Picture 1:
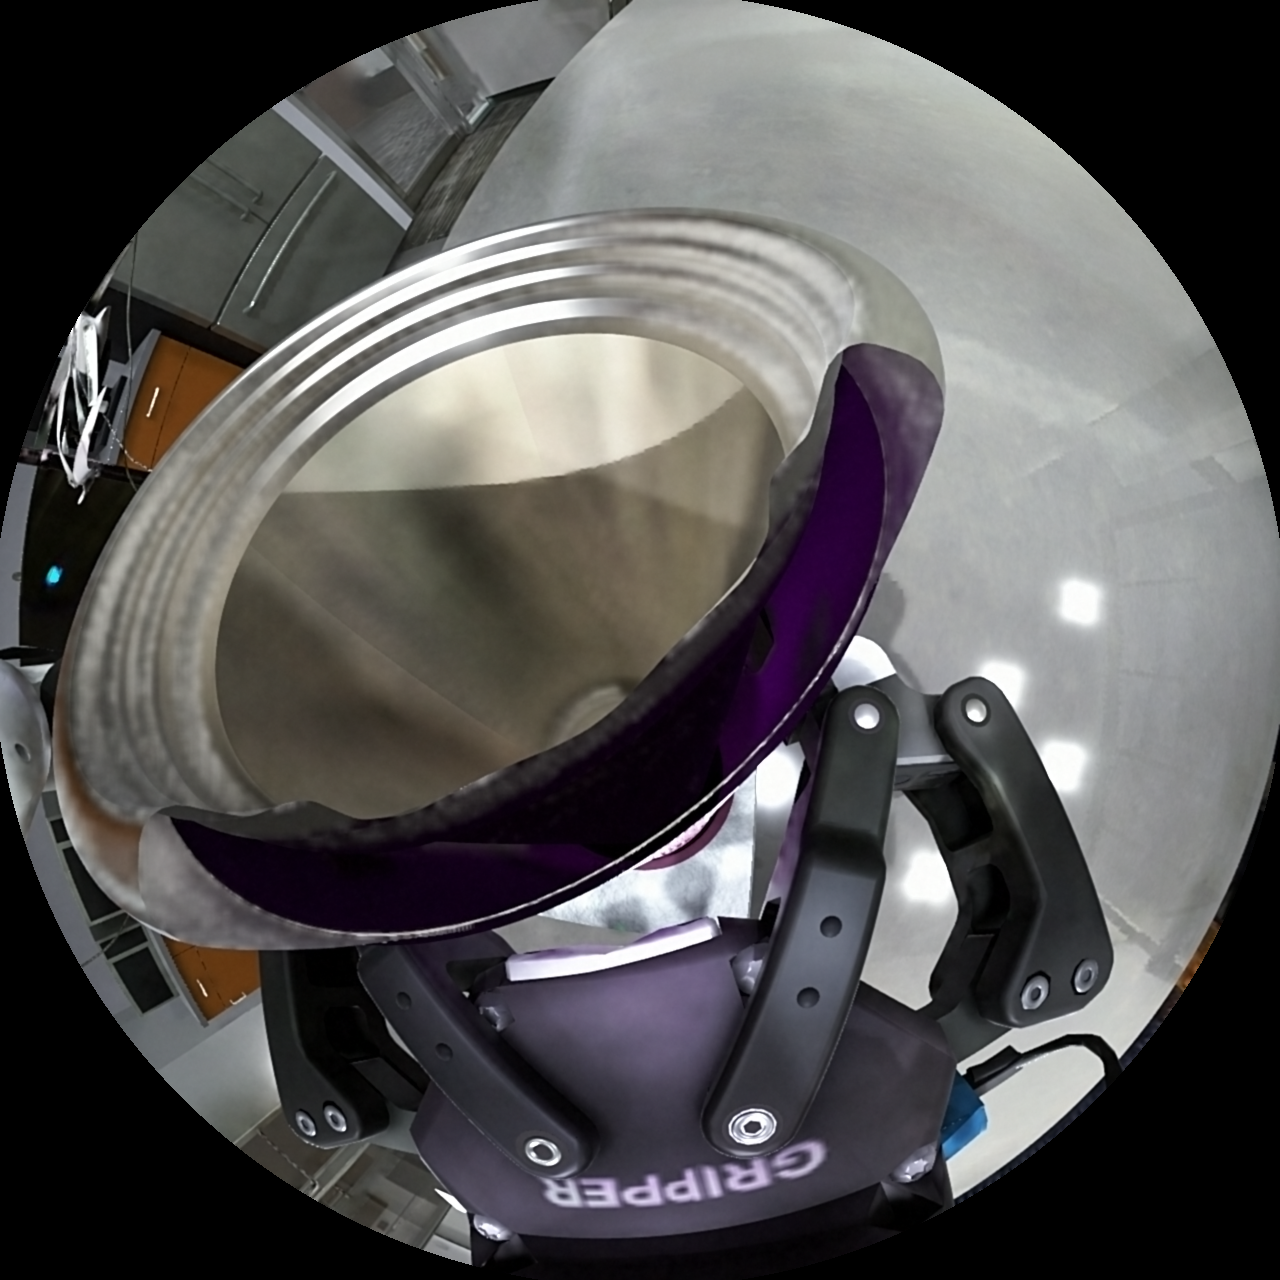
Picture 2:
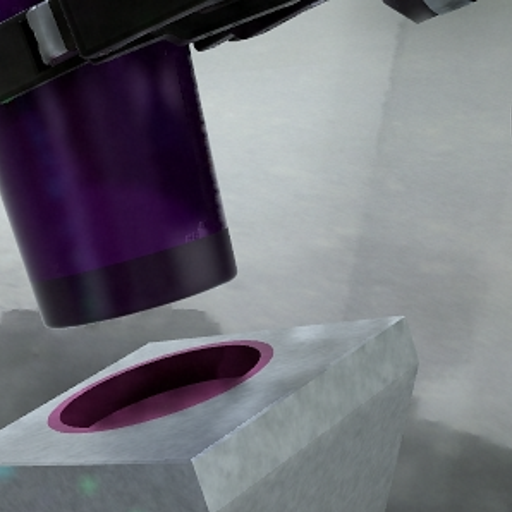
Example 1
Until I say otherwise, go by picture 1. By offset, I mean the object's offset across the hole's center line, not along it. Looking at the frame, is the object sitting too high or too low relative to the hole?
Too low

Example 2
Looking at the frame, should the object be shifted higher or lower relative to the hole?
Higher

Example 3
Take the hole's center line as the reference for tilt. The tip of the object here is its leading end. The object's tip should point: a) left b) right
b

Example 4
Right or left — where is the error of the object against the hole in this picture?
Right

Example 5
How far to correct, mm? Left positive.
2.7 mm

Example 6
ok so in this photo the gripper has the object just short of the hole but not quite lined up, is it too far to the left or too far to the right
too far to the right
